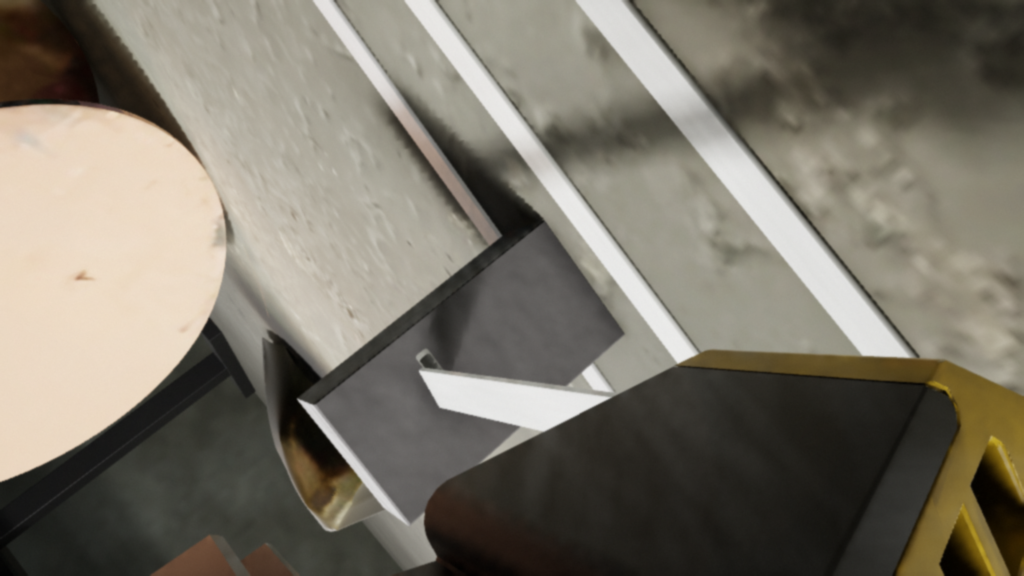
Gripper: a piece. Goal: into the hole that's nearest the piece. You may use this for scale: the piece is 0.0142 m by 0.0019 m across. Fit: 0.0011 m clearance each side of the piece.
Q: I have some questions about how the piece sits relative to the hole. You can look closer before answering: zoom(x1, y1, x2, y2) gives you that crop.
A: zoom(360, 330, 490, 460)
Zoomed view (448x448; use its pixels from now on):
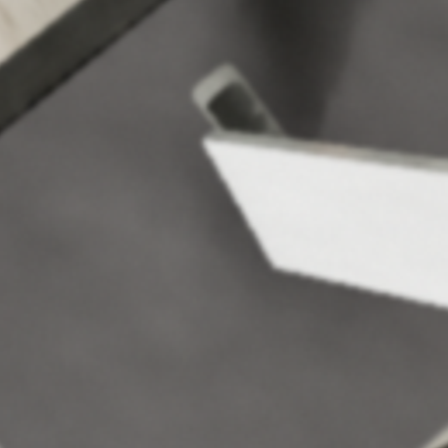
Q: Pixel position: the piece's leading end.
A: (246, 198)
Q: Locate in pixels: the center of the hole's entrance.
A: (272, 159)
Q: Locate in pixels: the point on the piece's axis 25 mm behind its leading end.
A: (353, 218)
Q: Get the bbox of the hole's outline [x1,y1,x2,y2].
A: [203, 77, 339, 240]
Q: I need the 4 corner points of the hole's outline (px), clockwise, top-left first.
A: (203, 104), (236, 77), (339, 213), (307, 240)
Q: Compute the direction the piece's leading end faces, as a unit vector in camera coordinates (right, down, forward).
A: [-0.44, 0.03, 0.90]
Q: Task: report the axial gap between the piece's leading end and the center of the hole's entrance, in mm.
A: 4.2 mm
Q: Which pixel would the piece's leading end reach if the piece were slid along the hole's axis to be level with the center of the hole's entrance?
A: (234, 196)
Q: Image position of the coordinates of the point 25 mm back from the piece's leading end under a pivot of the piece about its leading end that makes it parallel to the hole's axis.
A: (327, 211)
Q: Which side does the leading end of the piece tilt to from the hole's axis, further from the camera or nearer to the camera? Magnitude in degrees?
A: Nearer, 5°
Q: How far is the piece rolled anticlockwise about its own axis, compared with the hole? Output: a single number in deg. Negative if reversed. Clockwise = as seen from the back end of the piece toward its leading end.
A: -7
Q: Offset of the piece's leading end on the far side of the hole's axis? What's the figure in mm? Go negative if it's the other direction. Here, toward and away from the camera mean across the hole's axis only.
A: -3.1
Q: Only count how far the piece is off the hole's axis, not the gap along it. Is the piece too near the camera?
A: Yes
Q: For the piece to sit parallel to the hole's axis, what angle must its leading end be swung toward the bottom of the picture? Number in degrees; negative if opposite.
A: 1
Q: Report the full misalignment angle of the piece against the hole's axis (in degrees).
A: 5°
